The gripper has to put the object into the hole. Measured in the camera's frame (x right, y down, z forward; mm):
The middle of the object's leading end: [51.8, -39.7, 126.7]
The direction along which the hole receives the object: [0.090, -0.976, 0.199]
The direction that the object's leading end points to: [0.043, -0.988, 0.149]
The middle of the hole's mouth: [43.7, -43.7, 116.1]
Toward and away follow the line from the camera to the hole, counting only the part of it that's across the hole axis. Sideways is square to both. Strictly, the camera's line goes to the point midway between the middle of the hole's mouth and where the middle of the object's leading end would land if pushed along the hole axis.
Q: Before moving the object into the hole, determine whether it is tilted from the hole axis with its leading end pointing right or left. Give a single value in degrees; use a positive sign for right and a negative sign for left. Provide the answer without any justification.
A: -1
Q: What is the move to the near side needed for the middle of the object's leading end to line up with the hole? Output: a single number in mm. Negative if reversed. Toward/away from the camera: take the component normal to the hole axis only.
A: 13.3
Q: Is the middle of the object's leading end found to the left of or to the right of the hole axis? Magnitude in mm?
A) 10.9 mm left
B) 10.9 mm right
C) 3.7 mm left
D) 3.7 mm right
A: D
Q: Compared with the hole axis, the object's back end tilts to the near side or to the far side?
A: Far side
